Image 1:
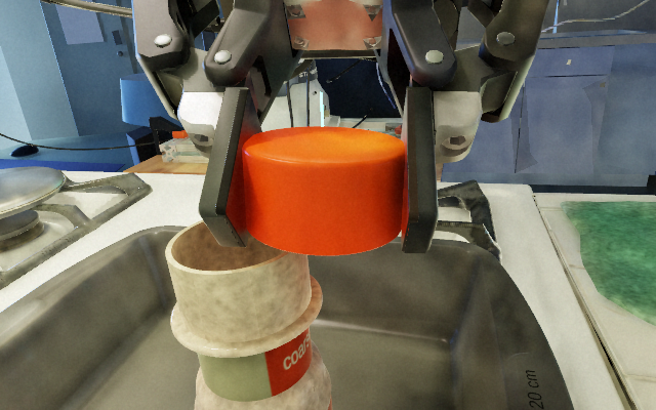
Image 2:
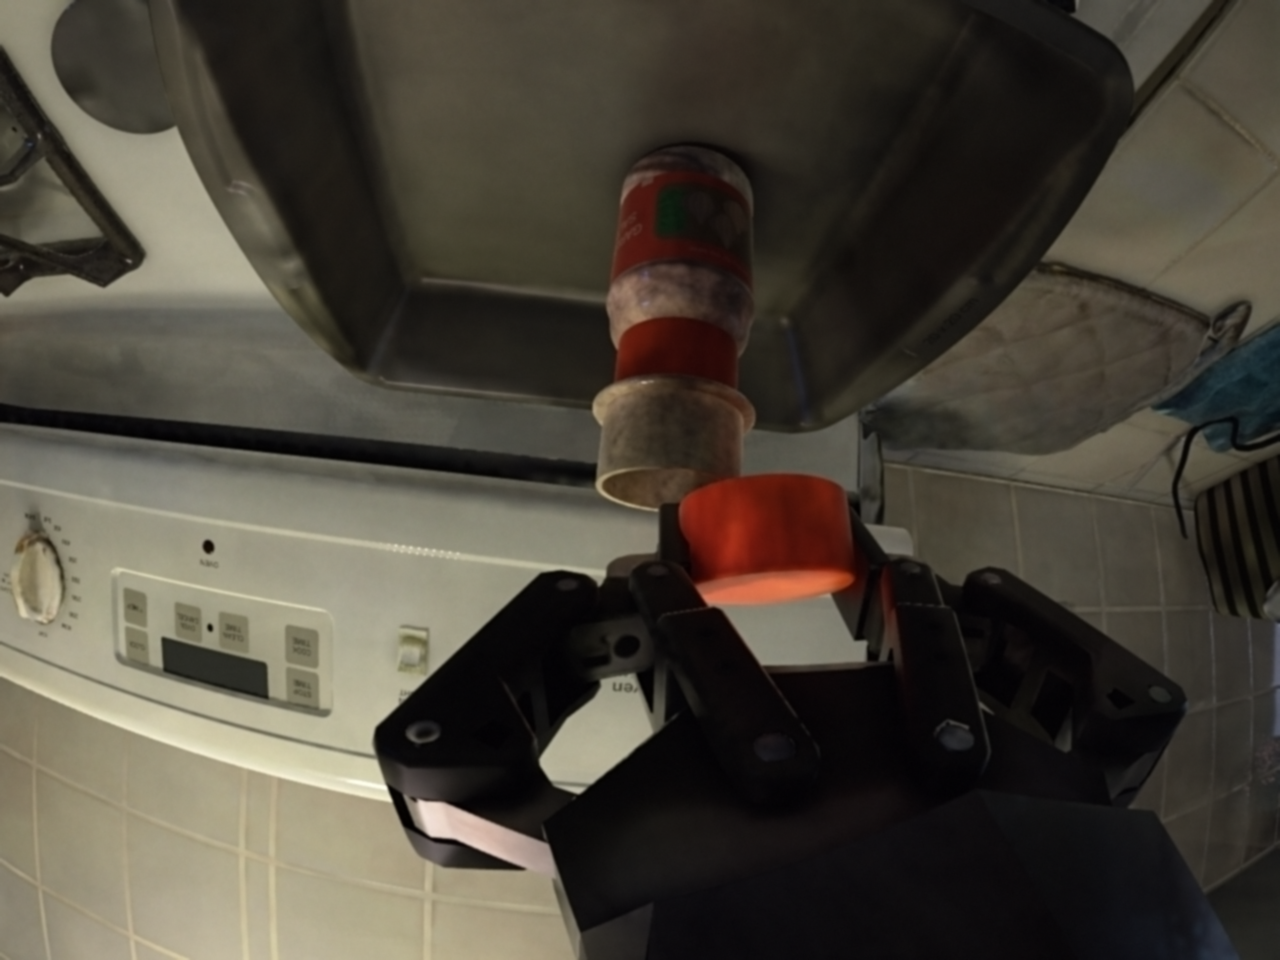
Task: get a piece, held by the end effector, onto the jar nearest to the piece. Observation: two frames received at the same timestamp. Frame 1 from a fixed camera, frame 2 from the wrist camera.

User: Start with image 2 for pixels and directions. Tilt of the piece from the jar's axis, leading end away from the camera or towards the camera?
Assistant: away
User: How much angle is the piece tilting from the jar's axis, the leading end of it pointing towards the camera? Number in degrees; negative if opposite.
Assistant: -1.6
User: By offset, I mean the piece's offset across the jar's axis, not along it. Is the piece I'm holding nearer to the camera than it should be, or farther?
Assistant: It's nearer than it should be.
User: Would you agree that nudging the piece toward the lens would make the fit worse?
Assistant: Yes
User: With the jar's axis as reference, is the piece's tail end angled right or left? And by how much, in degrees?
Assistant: right, 5.1°
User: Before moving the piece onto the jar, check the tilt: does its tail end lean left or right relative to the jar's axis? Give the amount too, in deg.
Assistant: right, 5.1°
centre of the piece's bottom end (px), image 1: (323, 220)
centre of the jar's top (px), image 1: (236, 236)
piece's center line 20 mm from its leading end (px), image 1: (325, 150)
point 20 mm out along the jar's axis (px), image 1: (225, 168)
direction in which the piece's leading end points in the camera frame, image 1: [-0.02, 0.93, 0.36]
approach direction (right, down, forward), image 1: [0.07, 0.92, 0.38]
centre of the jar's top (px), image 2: (668, 493)
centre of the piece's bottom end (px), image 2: (763, 504)
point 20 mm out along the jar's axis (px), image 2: (663, 567)
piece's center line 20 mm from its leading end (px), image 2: (768, 580)
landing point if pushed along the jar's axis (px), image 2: (763, 494)
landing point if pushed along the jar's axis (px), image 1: (324, 228)
